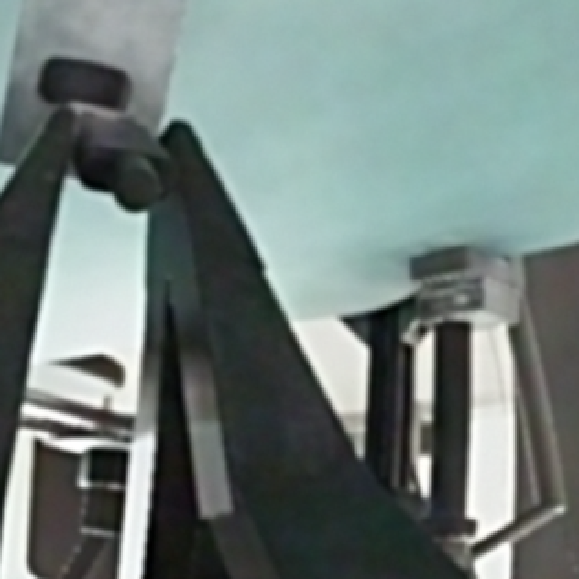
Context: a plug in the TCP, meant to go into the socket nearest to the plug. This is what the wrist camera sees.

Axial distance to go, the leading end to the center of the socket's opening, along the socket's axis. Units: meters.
Unclear from nearly end-on: about 0.0000 to 0.0140 m. A look from the side would help.
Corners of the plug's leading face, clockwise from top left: [68, 101], [133, 114], [127, 138], [62, 125]
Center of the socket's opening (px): [83, 88]
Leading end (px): [98, 119]
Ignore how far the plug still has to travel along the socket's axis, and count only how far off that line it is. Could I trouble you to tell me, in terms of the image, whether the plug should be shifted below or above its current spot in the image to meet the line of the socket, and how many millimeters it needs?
Above, 5.6 mm
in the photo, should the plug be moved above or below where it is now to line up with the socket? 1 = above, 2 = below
1
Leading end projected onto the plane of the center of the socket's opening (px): [97, 118]
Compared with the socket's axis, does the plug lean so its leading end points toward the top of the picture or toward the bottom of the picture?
Up
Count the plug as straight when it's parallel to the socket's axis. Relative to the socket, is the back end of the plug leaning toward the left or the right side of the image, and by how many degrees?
Toward the right side, 6 degrees
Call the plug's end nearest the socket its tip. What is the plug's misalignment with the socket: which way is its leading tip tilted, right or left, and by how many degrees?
Left, 6 degrees
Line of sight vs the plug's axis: 17°
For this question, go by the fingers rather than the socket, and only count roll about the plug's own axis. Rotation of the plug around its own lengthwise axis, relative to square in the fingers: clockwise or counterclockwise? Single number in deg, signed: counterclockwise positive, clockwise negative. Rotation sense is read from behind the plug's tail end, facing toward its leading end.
-1
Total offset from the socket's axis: 0.0061 m
